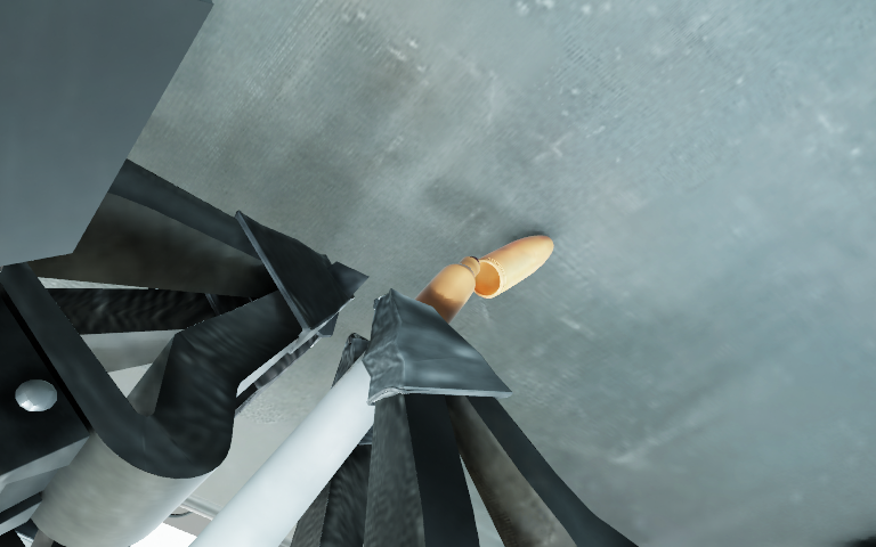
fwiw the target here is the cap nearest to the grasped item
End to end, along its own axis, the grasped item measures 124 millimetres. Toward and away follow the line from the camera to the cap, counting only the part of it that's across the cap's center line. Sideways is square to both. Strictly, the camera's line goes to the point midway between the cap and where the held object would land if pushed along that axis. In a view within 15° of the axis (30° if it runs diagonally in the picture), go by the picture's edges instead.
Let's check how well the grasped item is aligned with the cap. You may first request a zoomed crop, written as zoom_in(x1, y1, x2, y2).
zoom_in(400, 190, 530, 320)
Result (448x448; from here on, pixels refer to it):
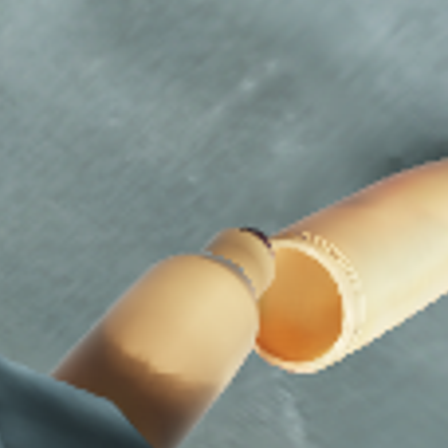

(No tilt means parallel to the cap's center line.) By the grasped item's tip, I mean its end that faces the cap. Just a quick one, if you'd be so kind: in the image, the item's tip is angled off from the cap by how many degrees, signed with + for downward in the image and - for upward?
-13.6°

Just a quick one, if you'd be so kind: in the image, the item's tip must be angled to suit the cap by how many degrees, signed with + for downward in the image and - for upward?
+13.6°
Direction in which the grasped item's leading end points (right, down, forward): [0.43, -0.47, 0.77]
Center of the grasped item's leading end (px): [261, 236]

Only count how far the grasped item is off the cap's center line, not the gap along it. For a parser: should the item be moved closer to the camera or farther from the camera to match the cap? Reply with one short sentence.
It should be moved farther from the camera.

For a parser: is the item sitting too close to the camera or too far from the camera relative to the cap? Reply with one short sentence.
It is too close to the camera.
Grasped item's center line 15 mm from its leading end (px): [192, 318]
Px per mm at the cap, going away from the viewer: 9.1
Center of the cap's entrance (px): [290, 305]
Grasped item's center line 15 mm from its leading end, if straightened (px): [174, 279]

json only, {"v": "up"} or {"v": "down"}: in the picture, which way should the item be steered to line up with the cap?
{"v": "down"}

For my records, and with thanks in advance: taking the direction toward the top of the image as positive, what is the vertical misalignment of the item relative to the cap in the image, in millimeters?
+6.8 mm
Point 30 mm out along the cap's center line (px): [117, 403]
